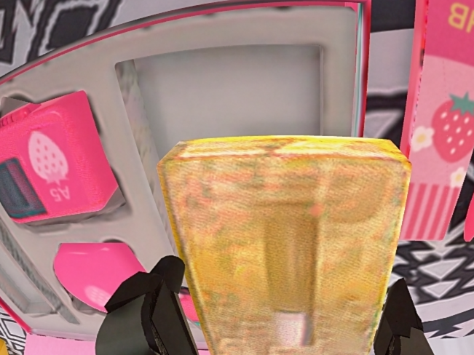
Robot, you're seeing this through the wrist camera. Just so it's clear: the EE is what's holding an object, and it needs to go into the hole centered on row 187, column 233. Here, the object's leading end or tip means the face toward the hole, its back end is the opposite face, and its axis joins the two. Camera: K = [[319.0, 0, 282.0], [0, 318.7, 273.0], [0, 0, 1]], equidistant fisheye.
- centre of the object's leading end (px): (288, 267)
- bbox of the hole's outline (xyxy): [112, 37, 328, 279]
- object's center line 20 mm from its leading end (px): (288, 298)
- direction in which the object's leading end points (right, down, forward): [0.02, -0.65, 0.76]
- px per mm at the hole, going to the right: 2.2
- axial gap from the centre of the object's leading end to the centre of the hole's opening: 24.6 mm
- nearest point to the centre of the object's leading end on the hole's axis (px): (224, 221)
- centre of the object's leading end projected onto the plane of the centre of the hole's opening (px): (289, 231)
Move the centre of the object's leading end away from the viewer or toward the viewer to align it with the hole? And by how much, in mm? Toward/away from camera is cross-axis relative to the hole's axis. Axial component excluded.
toward, 22.8 mm
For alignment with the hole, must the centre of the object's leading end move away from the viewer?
no
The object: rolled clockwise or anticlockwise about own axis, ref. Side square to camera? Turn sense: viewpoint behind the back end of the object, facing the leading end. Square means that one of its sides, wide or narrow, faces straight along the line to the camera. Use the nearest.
anticlockwise
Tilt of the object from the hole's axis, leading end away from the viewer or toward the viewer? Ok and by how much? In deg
away, 9°
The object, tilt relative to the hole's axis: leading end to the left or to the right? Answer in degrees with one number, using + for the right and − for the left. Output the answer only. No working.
1
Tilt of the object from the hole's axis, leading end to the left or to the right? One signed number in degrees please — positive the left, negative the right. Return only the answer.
-1
